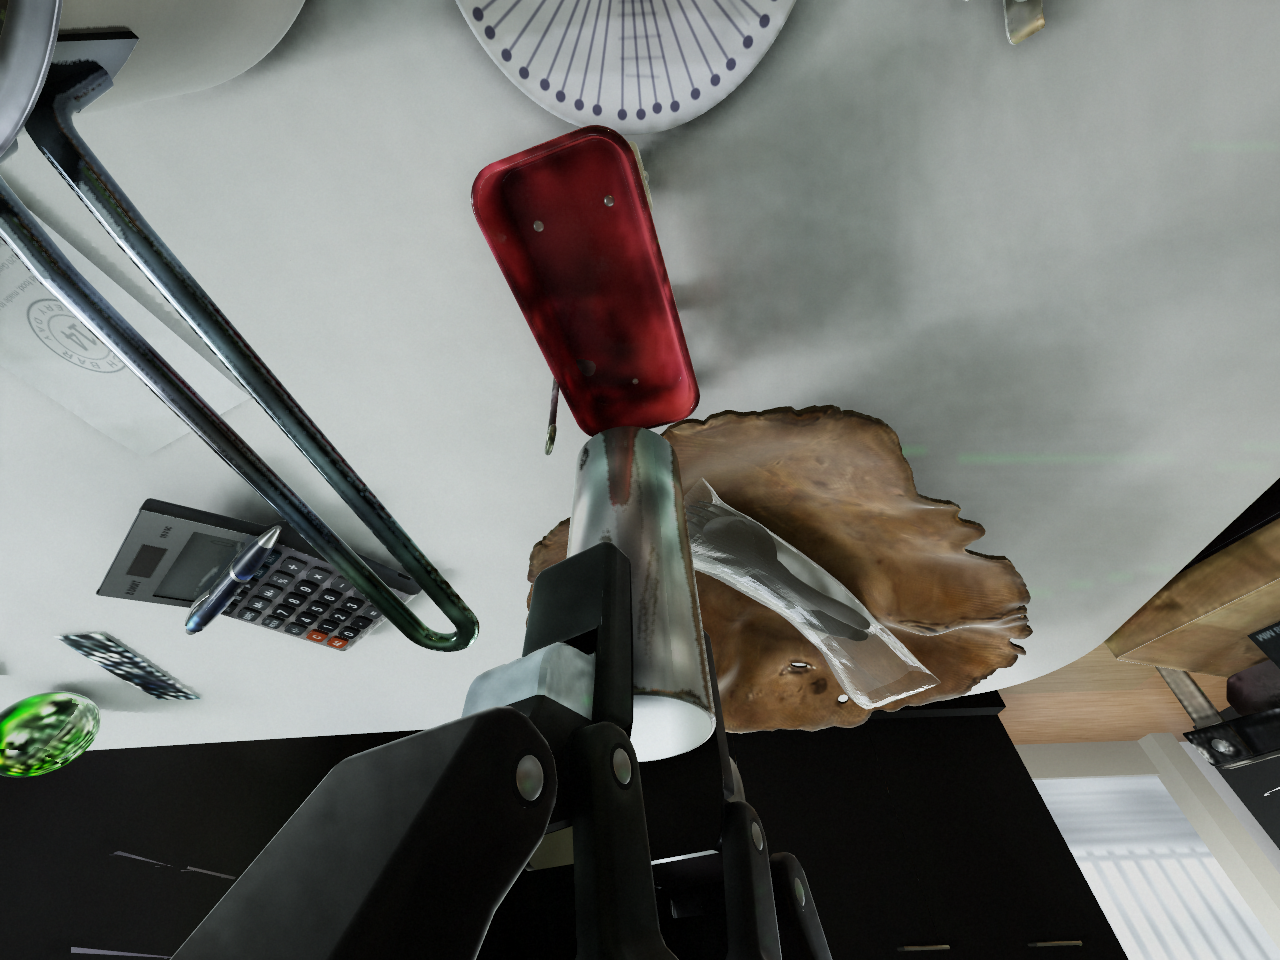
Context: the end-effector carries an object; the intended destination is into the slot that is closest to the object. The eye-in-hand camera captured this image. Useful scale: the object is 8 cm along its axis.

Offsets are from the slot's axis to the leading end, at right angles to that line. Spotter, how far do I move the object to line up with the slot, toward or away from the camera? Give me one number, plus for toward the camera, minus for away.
+31.6 mm
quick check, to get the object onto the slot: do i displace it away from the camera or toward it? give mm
toward the camera, 31.6 mm
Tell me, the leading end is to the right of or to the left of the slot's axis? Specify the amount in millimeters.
9.8 mm right
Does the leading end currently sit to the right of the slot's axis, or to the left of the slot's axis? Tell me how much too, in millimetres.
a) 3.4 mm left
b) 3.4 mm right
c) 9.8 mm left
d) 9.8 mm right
d
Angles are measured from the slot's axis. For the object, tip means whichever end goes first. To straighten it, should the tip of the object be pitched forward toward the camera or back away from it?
The tip should be pitched forward toward the camera.
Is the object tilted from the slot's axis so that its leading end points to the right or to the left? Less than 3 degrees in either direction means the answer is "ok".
ok
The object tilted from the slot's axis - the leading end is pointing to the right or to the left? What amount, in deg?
1 degree left
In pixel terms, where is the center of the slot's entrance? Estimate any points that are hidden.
(601, 316)
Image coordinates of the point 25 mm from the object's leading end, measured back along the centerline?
(628, 524)
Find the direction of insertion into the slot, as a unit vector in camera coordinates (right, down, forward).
[-0.02, -0.68, 0.73]
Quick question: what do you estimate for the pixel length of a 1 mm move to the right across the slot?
3.1
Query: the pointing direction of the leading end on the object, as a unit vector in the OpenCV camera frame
[-0.03, -0.66, 0.75]
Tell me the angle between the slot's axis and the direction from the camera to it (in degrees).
25
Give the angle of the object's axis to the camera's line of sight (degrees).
40
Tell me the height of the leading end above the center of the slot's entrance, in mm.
38.1
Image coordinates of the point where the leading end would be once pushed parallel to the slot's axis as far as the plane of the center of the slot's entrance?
(627, 399)
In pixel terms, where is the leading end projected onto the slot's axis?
(596, 378)
